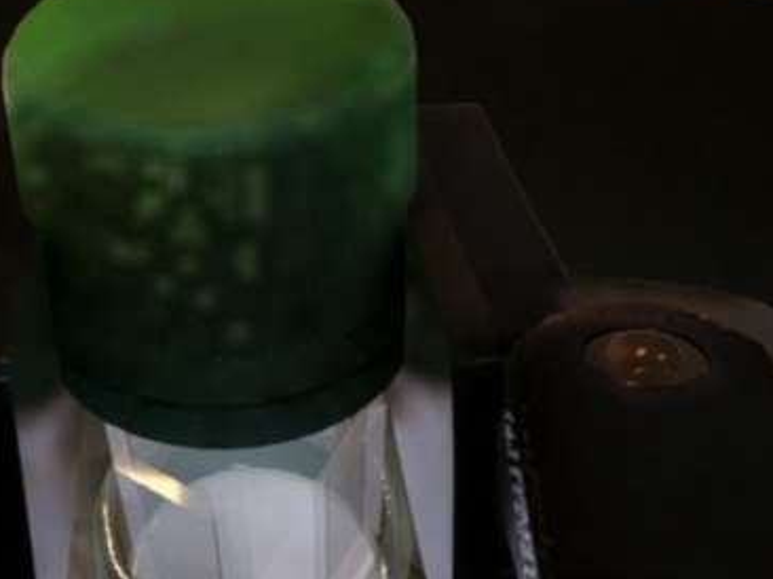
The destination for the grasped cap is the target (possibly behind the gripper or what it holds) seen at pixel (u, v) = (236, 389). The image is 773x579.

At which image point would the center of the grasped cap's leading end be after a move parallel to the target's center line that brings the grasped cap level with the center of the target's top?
(232, 368)
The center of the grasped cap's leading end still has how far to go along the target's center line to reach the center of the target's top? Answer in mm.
5.6 mm
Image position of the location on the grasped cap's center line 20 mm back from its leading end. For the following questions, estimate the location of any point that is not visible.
(208, 69)
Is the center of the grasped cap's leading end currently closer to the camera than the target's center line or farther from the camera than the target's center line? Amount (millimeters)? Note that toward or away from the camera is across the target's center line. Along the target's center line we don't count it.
farther, 1.7 mm
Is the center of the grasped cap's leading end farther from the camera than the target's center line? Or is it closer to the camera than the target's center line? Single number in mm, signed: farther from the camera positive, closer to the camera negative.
1.7
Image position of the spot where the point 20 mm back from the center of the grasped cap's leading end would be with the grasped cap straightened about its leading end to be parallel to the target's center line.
(211, 130)
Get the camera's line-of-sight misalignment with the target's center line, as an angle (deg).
31.6°
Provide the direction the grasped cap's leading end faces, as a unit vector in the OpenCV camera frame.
[0.10, 0.84, 0.53]
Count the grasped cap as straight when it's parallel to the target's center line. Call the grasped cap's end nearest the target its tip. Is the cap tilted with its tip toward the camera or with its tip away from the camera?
It's tilted 16.7° with its tip toward the camera.
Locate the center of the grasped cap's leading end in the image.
(228, 323)
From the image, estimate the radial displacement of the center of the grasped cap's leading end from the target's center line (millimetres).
1.7 mm
